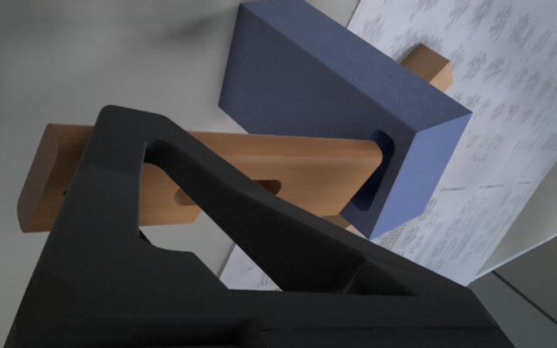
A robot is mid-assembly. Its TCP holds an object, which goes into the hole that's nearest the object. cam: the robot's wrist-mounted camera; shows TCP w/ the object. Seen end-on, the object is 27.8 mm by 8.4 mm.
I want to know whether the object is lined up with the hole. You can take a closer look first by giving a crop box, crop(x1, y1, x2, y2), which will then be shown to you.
crop(160, 18, 490, 348)
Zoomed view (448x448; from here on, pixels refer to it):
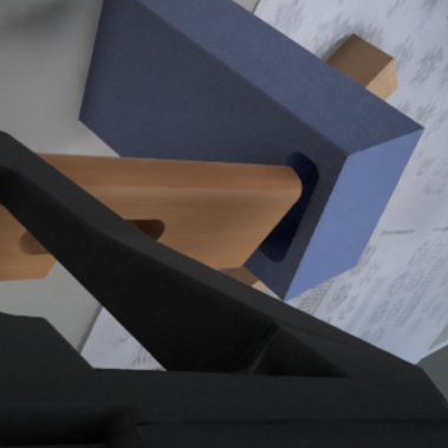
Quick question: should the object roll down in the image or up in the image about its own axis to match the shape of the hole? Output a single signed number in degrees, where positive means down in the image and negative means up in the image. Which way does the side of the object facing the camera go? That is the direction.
-11
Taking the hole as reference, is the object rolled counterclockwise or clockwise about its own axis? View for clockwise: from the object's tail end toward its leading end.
clockwise
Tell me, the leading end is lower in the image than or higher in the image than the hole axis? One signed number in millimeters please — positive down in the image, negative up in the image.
-0.2
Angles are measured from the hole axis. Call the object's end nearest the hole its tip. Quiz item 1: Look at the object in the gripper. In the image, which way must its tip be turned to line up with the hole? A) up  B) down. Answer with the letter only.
A
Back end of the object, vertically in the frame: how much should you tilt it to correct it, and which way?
14°, down
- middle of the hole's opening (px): (285, 209)
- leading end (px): (260, 218)
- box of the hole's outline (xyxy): [256, 152, 318, 261]
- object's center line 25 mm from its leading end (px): (173, 218)
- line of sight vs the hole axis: 43 degrees
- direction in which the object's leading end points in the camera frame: [0.76, 0.00, 0.65]
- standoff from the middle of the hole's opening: 8.9 mm
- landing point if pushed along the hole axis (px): (286, 207)
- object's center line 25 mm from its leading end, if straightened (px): (177, 250)
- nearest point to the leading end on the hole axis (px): (259, 219)
